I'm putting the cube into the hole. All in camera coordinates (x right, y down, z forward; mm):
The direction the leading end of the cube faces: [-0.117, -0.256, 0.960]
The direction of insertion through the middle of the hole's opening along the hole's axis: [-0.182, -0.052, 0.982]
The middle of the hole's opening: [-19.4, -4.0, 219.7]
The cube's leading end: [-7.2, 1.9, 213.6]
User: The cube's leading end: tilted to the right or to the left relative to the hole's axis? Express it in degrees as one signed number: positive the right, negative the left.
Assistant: 4
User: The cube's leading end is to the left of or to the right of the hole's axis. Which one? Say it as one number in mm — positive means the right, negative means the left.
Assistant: 11
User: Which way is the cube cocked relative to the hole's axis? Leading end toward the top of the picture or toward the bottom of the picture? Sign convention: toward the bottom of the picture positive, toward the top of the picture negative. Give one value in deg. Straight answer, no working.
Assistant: -12
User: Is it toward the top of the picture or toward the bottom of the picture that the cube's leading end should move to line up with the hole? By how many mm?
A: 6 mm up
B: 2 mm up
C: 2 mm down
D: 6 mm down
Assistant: A
